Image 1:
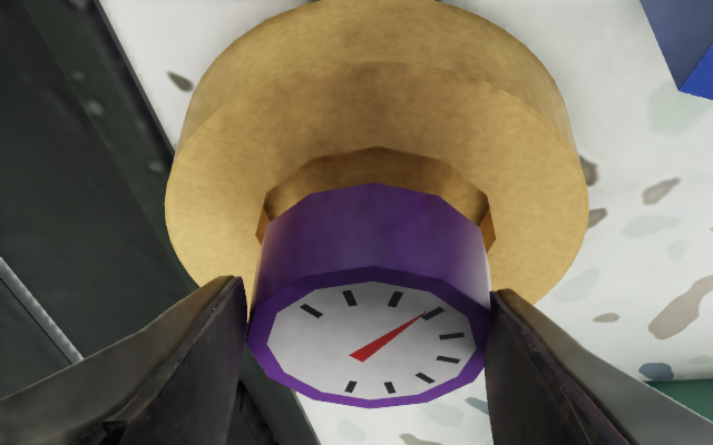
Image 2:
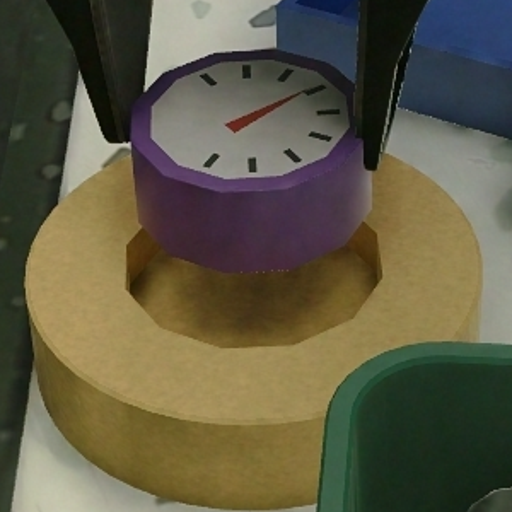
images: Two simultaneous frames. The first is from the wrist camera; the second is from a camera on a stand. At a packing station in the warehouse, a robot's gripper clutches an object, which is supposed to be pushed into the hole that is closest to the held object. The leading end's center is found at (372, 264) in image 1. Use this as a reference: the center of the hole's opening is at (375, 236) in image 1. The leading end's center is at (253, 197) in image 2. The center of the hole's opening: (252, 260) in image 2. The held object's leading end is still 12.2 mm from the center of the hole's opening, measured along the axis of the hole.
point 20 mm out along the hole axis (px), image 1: (375, 309)
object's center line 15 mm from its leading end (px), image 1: (371, 324)
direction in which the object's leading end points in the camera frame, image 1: [0.03, -0.74, 0.68]
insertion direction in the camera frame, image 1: [0.02, -0.73, 0.69]
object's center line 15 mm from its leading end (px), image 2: (250, 137)
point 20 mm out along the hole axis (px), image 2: (249, 182)
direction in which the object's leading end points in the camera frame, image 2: [0.05, 0.78, 0.62]
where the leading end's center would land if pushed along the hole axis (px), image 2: (255, 244)
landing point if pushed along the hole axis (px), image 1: (373, 221)
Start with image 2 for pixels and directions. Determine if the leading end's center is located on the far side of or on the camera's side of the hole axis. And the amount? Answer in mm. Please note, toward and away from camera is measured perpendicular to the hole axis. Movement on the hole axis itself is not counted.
5.1 mm to the far side
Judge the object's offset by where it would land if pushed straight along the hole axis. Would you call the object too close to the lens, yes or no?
No
